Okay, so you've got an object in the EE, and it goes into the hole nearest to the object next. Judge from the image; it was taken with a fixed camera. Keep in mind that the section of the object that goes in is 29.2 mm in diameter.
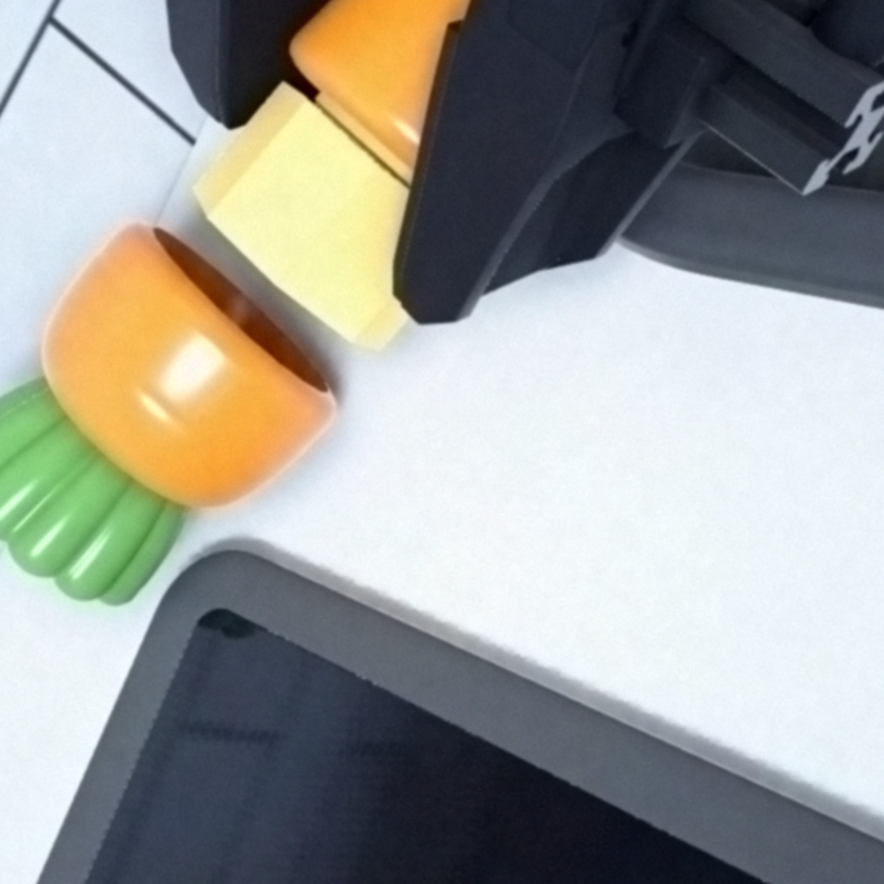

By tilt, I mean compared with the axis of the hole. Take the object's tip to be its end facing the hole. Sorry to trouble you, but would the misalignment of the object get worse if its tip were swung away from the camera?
Yes

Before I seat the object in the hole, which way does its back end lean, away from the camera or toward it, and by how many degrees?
Toward the camera, by 4 degrees.

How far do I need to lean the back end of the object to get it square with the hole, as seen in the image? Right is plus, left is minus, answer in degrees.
3°
